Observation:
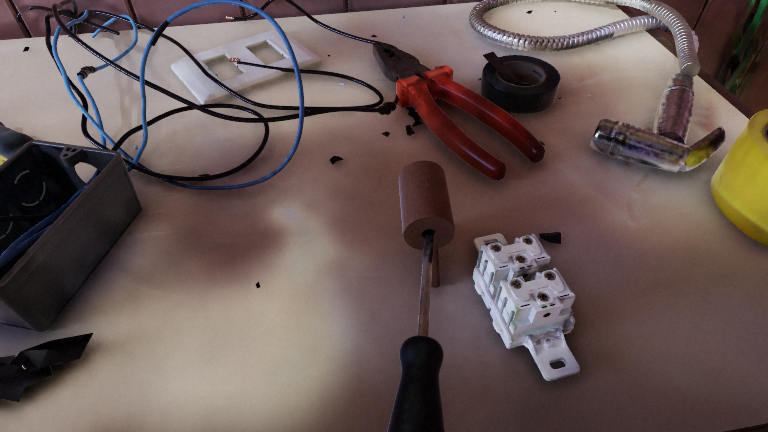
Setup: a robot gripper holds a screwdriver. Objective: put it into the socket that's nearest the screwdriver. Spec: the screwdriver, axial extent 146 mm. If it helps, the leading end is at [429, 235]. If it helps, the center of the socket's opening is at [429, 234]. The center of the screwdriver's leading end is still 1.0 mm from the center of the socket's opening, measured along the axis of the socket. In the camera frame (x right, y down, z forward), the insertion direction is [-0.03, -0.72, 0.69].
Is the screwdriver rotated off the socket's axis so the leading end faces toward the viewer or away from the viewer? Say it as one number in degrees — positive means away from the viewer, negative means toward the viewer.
3
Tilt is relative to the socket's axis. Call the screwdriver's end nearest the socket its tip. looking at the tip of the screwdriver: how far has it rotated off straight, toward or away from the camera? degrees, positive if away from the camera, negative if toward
+3°
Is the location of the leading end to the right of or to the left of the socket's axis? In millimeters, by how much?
0 mm
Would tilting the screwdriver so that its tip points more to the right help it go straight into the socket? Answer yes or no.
no
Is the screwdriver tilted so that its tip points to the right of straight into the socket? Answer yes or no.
yes
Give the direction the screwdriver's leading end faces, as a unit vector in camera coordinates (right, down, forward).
[0.11, -0.69, 0.71]
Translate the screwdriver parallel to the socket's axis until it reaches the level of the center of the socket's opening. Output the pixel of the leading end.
[429, 233]
